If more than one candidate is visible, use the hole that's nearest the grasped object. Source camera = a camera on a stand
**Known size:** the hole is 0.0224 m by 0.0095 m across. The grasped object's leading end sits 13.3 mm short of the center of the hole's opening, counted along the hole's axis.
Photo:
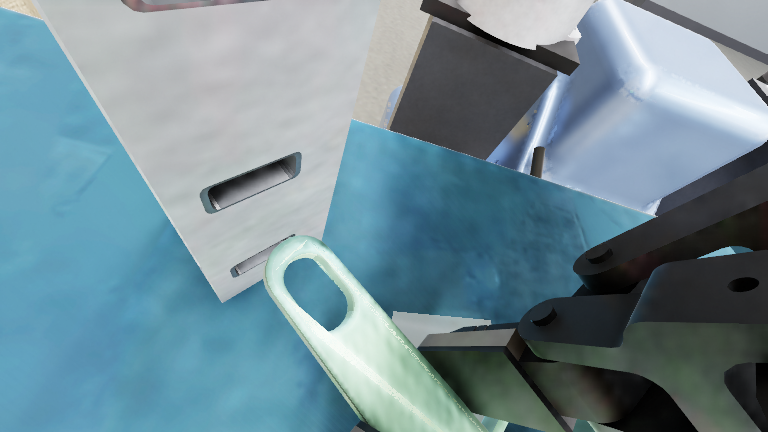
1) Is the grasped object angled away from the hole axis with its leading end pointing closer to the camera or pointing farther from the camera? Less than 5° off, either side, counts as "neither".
Closer

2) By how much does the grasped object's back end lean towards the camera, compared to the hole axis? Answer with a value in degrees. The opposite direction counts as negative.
-14.1

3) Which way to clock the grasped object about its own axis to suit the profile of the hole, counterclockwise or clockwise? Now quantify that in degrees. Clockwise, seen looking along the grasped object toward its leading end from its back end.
2.2° counterclockwise

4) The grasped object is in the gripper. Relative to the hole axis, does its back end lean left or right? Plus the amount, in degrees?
1.1° right

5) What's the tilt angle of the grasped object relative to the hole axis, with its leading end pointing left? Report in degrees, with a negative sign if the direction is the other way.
1.1

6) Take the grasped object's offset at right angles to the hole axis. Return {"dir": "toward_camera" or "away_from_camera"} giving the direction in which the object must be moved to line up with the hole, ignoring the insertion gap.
{"dir": "toward_camera"}
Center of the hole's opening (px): [256, 182]
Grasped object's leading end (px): [281, 243]
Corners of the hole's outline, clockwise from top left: [205, 189], [296, 153], [295, 176], [213, 211]
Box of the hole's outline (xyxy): [205, 153, 296, 211]
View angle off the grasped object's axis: 83.0°
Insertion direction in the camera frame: [-0.63, -0.74, 0.24]
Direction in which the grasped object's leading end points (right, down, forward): [-0.60, -0.80, 0.00]
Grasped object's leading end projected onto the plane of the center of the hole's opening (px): [254, 206]
